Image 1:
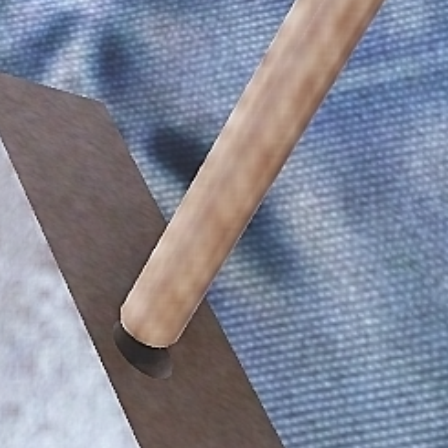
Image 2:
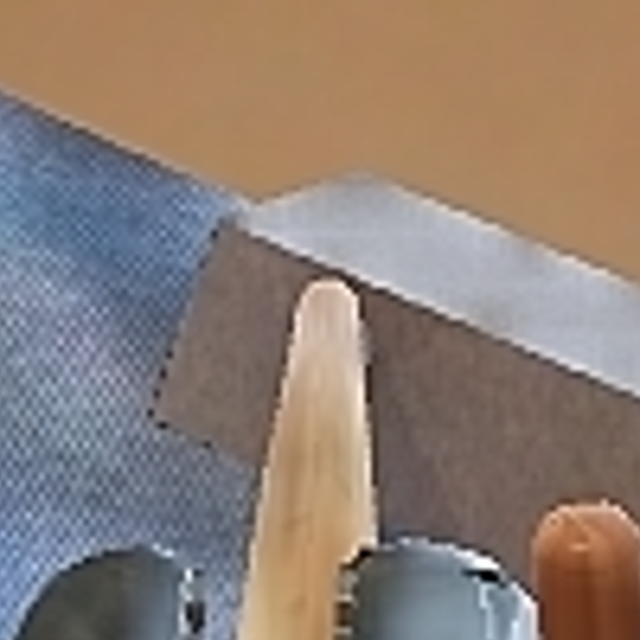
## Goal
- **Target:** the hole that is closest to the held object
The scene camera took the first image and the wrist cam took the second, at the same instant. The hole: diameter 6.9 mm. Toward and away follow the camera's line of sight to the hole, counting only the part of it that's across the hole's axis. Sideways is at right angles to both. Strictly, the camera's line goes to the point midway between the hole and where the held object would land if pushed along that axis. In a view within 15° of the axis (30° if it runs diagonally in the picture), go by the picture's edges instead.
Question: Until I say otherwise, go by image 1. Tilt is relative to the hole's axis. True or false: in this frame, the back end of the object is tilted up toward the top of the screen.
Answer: True

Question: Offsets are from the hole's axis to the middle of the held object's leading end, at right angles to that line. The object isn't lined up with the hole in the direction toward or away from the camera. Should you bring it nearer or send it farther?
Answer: Farther

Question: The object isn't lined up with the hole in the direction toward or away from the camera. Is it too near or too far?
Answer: Too near
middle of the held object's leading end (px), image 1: x=142, y=334
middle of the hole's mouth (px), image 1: x=142, y=349
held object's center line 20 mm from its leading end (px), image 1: x=249, y=153
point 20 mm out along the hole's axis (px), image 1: x=284, y=210
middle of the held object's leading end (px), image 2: x=328, y=309
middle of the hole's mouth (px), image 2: x=337, y=344
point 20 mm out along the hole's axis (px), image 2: x=284, y=372
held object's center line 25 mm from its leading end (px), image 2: x=326, y=344
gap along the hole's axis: 0.003 m
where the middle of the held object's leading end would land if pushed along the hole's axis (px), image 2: x=336, y=305
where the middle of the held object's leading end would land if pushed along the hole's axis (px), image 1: x=121, y=355

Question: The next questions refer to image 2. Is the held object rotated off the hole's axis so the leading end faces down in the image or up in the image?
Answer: up

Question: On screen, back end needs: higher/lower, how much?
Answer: Higher, 6.2°
